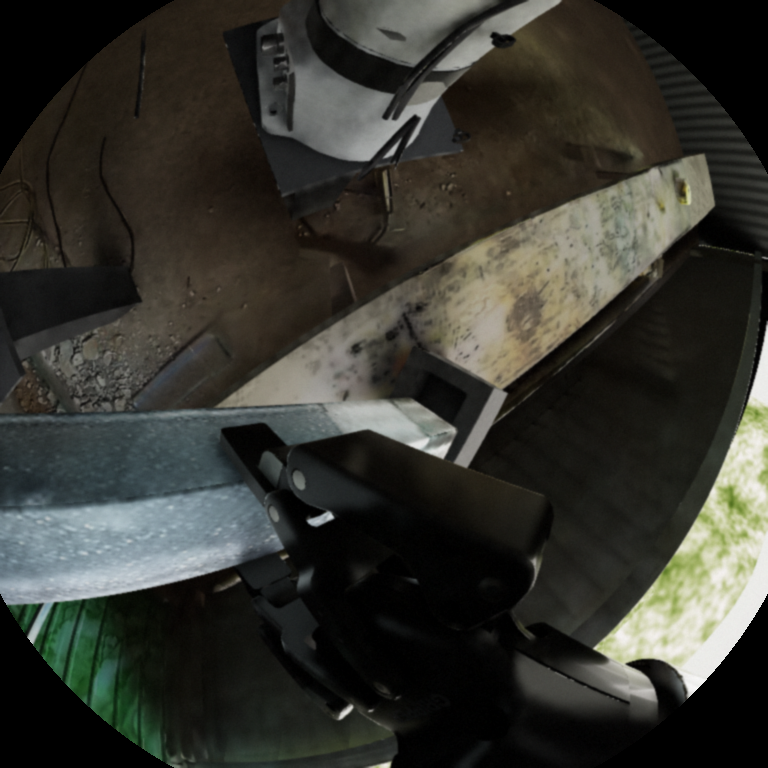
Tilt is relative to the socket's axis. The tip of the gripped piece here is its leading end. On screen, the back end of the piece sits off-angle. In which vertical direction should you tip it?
Up
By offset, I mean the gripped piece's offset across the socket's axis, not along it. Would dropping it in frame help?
No
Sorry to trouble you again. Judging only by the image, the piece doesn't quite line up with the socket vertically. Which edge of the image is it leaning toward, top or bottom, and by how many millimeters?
Bottom, 27.2 mm
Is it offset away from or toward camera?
Toward
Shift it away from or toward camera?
Away
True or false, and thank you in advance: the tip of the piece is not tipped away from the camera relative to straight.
False
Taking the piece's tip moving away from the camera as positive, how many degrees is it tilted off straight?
2.0°
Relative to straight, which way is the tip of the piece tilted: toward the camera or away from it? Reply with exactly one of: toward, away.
away
